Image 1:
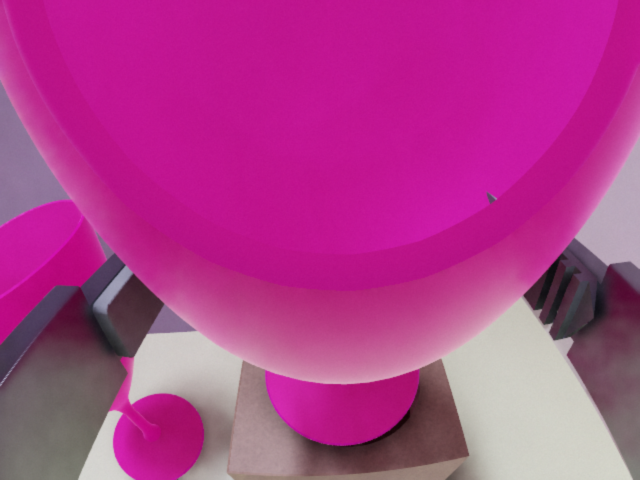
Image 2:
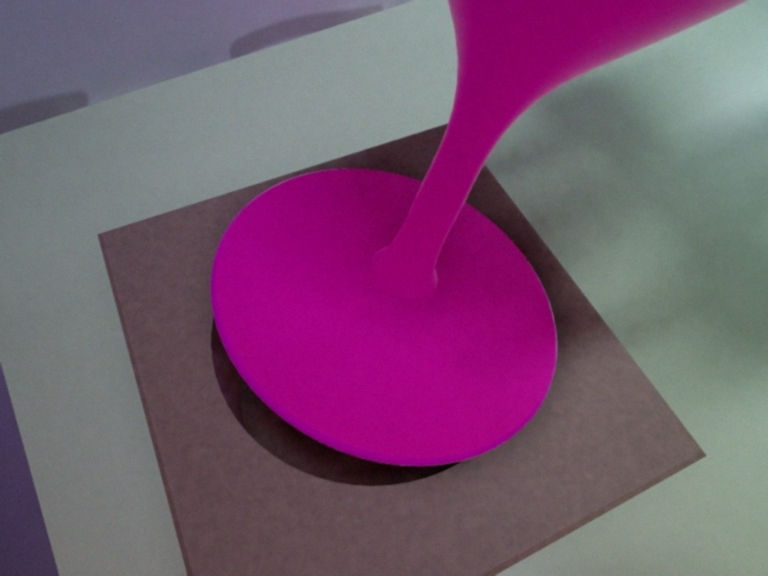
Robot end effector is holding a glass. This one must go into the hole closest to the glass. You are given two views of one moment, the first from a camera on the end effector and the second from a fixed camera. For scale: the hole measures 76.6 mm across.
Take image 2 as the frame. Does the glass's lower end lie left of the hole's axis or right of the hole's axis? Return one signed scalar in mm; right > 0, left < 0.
4.3
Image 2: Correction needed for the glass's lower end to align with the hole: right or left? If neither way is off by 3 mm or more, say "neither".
Left
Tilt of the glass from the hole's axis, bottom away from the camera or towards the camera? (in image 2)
Towards
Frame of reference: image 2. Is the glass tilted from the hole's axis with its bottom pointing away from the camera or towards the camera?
Towards
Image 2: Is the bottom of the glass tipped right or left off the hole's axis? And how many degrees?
Left, 14°
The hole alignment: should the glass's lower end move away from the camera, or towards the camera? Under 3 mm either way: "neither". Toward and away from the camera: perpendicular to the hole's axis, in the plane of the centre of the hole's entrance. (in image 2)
neither
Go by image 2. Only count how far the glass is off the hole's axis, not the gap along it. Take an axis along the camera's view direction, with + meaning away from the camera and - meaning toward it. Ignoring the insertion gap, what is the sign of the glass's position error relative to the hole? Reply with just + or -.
-
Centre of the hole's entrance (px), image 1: [348, 380]
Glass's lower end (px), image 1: [342, 369]
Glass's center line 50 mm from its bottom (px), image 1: [342, 327]
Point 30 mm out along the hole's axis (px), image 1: [348, 347]
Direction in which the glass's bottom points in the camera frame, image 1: [0.06, 0.65, 0.76]
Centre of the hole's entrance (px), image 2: [373, 321]
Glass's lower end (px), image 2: [393, 294]
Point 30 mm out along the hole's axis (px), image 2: [375, 249]
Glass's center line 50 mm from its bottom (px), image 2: [490, 96]
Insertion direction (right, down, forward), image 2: [-0.03, 0.52, 0.85]
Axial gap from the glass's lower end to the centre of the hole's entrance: 15.8 mm
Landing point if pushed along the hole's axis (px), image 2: [390, 327]
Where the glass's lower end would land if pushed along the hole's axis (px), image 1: [342, 385]
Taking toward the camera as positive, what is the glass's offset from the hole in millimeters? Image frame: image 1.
3.3 mm
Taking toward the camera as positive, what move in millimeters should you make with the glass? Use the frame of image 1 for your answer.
-3.3 mm
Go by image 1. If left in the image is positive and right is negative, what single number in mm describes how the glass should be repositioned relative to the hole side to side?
-3.2 mm
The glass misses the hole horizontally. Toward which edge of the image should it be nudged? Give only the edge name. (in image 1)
right
